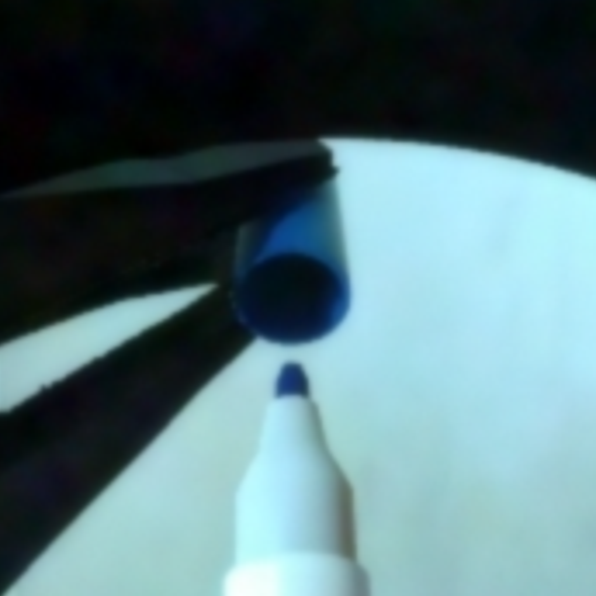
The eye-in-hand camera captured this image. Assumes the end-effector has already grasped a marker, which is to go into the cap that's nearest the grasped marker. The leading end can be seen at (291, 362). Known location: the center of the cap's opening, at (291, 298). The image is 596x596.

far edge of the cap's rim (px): (291, 340)
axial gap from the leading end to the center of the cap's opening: 15 mm
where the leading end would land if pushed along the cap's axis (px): (292, 301)
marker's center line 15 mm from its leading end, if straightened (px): (291, 441)
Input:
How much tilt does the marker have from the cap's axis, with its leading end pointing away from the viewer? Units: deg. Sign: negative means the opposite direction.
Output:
-21.8
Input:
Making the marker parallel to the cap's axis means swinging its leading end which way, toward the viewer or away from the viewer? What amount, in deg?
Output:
21.8° away
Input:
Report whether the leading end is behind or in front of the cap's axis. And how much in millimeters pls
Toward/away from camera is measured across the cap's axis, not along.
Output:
1 mm behind
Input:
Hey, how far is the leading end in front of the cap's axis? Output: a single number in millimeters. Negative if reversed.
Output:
-1
